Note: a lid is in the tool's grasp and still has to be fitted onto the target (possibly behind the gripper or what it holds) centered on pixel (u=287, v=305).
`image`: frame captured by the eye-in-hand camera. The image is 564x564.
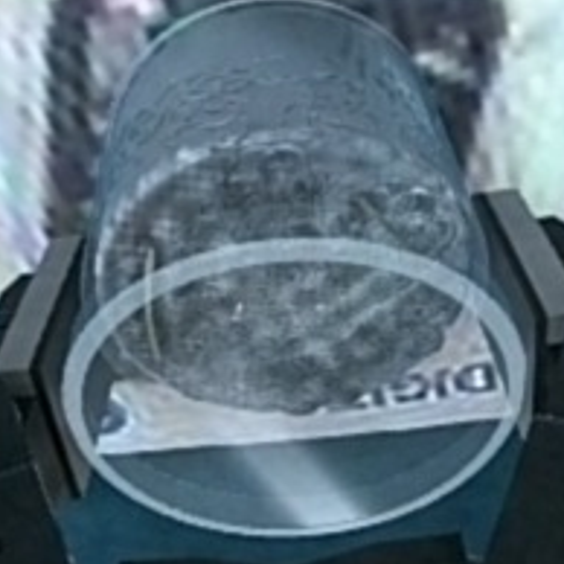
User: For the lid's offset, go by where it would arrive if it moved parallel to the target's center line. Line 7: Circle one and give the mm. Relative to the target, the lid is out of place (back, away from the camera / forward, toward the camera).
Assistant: Back, away from the camera, 2.4 mm
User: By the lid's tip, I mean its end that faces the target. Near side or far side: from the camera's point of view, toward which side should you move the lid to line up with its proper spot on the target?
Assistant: Near side
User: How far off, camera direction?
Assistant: 2.4 mm too far from the camera.
